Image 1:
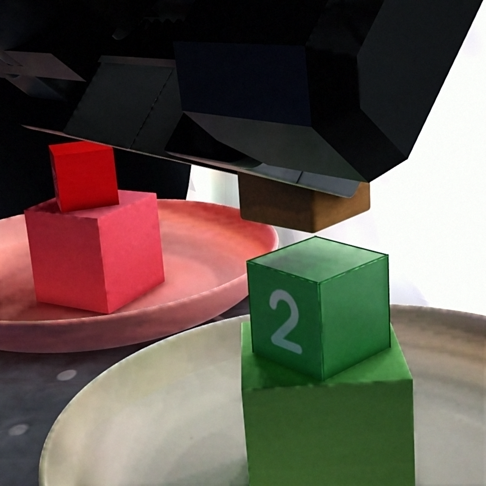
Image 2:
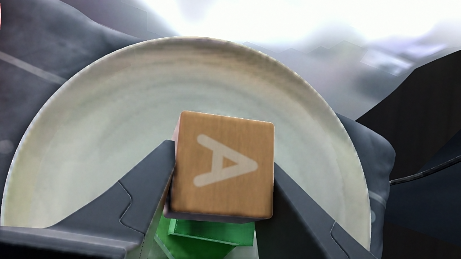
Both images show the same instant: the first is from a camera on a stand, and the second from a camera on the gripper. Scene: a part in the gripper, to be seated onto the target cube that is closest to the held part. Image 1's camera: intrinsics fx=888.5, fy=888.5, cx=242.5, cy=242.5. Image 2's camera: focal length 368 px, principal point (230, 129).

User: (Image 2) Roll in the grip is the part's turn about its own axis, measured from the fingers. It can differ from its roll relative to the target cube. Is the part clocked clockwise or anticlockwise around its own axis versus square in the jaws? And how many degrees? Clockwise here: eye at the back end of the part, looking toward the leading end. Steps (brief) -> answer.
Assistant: Across its leading end, its midline runs from (167, 175) to (246, 183)
Square in the fingers, that would run from (167, 172) to (246, 187)
So it's rolled about 5° anticlockwise
Answer: 5 deg anticlockwise
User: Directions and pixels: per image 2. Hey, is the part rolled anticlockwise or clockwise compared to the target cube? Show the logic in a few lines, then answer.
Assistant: Across its leading end, its midline runs from (167, 175) to (246, 183)
Matched to the target cube, that would run from (167, 171) to (246, 187)
So it's rolled about 6° anticlockwise
Answer: Anticlockwise
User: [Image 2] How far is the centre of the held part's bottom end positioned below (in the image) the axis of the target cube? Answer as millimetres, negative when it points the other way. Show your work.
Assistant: Leading end at (207, 179), target cube at (220, 198)
Gap along the axis ≈ 11.1 mm
Pushed straight on, it lands at (202, 184)
Its miss has a component of 13.7 px toward the top of the picture
Scale that way ≈ 2.59 px/mm
Offset = 13.7 / 2.59 = 5.3 mm
Answer: -5.3
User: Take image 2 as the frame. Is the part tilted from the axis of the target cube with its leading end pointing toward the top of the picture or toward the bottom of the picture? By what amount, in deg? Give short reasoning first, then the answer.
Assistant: Leading end at (207, 179)
20 mm back along its center line: (220, 169)
If it were straight, that would be at (219, 169)
The difference has a component of 0.3 px toward the top of the picture
At about 3.19 px/mm, that's 0.3 / 3.19 = 0.1 mm
Its back end leans asin(0.1 / 20) = 0° that way
Answer: 0 deg
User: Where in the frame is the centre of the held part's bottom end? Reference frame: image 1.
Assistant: (305, 215)
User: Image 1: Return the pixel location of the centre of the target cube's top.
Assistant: (317, 258)
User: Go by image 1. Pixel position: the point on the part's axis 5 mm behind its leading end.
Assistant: (305, 199)
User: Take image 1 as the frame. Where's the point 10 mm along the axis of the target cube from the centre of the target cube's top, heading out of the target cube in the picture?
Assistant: (315, 226)
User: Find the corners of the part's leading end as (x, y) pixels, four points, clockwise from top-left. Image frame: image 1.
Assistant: (238, 220), (298, 198), (372, 210), (313, 235)
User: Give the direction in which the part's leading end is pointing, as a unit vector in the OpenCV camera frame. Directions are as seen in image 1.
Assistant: [0.06, 0.95, 0.31]
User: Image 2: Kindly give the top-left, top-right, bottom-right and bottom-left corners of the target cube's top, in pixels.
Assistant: (188, 152), (263, 168), (253, 246), (173, 233)
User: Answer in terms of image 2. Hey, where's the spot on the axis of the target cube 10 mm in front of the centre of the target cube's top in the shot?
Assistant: (226, 195)
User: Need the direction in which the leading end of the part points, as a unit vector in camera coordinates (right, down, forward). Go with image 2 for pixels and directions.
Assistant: [-0.25, 0.29, 0.92]
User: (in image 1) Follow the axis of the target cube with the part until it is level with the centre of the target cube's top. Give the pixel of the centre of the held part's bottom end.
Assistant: (307, 249)
